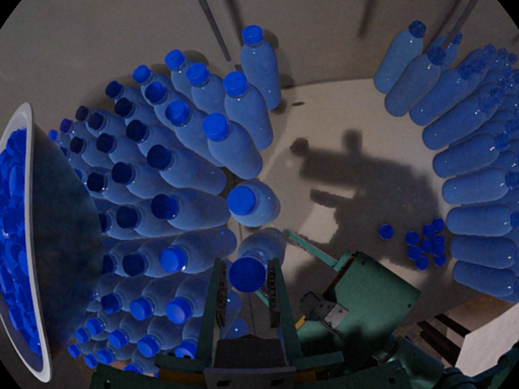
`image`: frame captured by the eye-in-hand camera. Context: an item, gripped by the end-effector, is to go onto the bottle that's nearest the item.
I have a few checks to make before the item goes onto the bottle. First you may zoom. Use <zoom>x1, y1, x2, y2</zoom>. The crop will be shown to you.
<zoom>200, 210, 300, 310</zoom>
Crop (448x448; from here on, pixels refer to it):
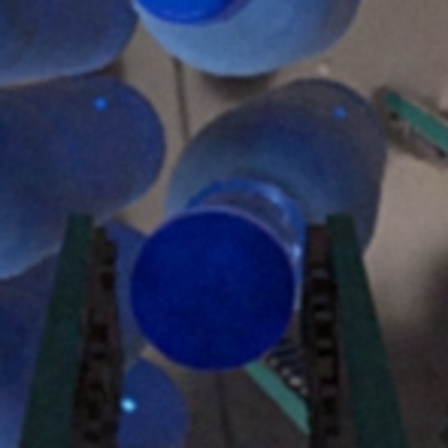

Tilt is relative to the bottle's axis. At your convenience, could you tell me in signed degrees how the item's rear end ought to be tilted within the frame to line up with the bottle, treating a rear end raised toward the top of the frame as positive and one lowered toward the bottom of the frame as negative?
-8.7°

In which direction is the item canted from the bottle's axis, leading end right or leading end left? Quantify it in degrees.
left, 11.4°

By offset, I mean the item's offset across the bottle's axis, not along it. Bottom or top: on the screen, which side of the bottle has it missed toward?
top

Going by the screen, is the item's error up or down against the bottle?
The error is up on the screen.

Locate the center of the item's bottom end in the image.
(212, 283)

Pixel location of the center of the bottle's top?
(229, 261)

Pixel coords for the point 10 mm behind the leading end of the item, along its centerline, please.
(212, 290)

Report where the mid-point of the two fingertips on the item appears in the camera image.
(210, 268)

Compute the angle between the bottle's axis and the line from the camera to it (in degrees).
17.6°

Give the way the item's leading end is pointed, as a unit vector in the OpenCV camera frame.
[-0.06, 0.25, 0.97]

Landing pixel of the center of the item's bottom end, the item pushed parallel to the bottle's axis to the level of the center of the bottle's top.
(239, 248)

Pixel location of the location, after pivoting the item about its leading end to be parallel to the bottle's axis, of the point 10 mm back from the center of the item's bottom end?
(201, 298)
